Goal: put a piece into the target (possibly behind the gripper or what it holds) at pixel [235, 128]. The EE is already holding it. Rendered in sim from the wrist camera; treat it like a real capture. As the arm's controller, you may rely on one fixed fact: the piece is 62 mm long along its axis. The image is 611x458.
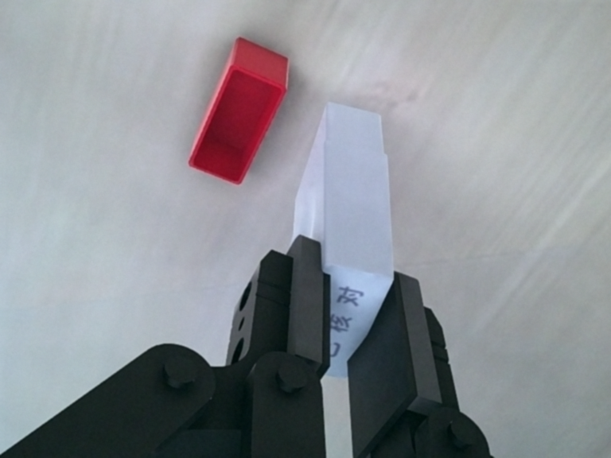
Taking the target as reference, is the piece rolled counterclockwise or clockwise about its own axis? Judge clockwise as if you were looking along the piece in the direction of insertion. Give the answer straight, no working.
Counterclockwise
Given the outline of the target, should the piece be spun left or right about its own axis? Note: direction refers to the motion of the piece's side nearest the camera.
Right
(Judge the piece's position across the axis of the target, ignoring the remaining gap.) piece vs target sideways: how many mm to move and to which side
29.3 mm, left
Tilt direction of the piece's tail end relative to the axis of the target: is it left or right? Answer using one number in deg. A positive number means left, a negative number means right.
1
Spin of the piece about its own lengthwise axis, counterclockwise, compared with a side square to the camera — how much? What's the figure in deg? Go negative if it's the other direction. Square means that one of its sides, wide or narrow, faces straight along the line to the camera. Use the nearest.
-16
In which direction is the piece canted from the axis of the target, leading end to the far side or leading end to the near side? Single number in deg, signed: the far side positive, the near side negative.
-4
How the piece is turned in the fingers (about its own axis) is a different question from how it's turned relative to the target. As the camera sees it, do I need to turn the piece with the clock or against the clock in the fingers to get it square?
with
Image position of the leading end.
x=336, y=160
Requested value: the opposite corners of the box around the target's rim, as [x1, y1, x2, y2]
[190, 67, 284, 183]
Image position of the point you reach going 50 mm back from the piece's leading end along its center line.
x=336, y=286
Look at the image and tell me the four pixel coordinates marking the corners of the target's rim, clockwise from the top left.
x=233, y=67, x=284, y=89, x=238, y=183, x=190, y=164
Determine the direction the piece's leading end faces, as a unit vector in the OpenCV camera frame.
[0.03, -0.64, 0.77]
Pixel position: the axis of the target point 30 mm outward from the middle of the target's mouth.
x=226, y=181
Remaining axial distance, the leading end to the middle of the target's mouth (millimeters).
17.9 mm
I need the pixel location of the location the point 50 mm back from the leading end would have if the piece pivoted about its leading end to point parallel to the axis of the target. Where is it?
x=341, y=274
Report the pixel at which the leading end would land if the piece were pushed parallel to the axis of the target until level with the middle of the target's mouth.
x=334, y=129
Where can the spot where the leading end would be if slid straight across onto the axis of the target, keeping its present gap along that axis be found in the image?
x=230, y=158
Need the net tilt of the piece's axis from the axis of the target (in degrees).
4°
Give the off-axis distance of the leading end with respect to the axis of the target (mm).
29.4 mm
